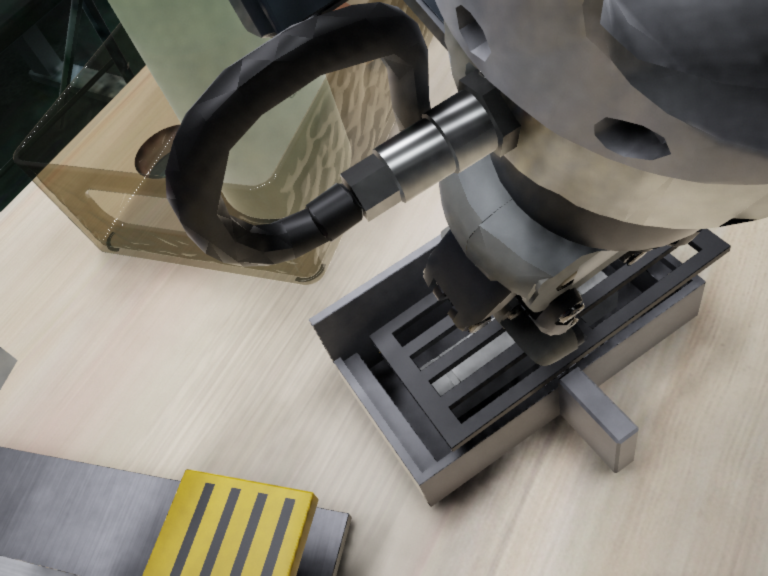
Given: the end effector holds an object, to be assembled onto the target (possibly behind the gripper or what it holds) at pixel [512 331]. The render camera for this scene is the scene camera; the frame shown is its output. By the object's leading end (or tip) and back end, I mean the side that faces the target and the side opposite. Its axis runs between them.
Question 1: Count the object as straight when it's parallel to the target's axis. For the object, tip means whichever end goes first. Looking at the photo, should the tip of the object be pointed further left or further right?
It should be pointed further left.
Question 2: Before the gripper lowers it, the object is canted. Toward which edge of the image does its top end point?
Left
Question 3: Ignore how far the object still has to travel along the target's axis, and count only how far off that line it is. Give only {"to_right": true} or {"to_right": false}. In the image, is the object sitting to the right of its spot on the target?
{"to_right": true}
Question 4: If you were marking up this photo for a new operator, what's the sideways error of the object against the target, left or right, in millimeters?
Right, 13.5 mm
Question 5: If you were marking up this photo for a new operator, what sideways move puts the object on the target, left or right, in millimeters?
Left, 13.5 mm
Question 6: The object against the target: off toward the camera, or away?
away
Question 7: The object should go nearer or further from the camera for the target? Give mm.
Nearer, 5.4 mm.
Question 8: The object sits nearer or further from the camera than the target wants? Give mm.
Further, 5.4 mm.
